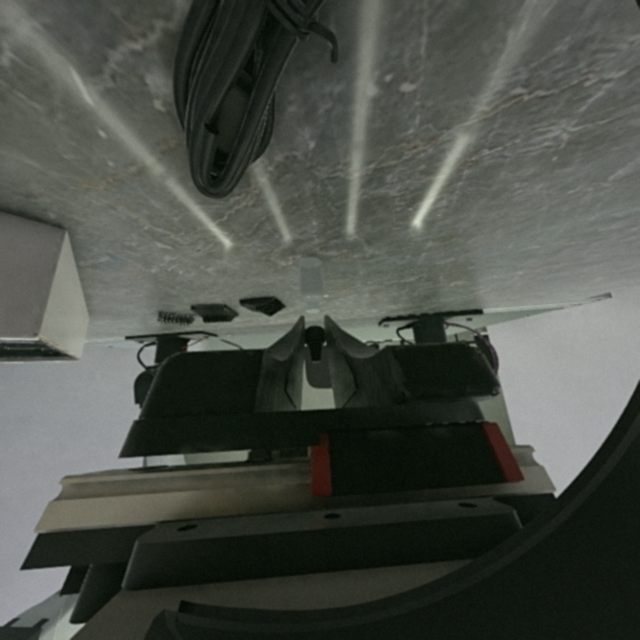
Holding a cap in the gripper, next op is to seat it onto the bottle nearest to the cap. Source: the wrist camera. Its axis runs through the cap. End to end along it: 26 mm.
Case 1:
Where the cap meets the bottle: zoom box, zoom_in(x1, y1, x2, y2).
zoom_in(250, 280, 350, 380)
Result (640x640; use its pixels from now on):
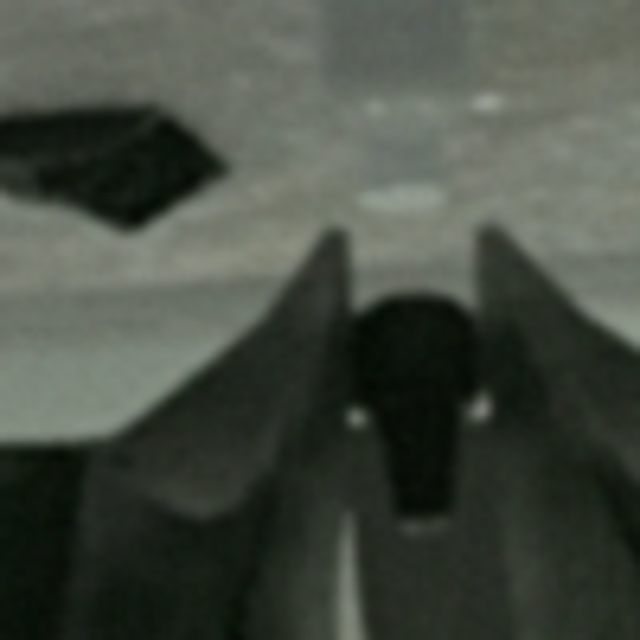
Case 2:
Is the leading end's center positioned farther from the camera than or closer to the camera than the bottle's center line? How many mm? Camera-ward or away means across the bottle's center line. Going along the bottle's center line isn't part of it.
Hard to tell from this view: somewhere between 11.0 mm closer and 2.0 mm farther. I'd look again from closer, or from another side.
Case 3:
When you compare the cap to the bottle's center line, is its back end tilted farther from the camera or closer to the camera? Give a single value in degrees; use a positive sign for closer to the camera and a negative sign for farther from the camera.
+19.9
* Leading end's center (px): [412, 322]
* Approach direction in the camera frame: [-0.06, -0.97, 0.22]
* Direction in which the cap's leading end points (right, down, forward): [-0.07, -0.84, 0.54]
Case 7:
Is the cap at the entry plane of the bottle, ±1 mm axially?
No
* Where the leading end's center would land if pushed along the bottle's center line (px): [405, 191]
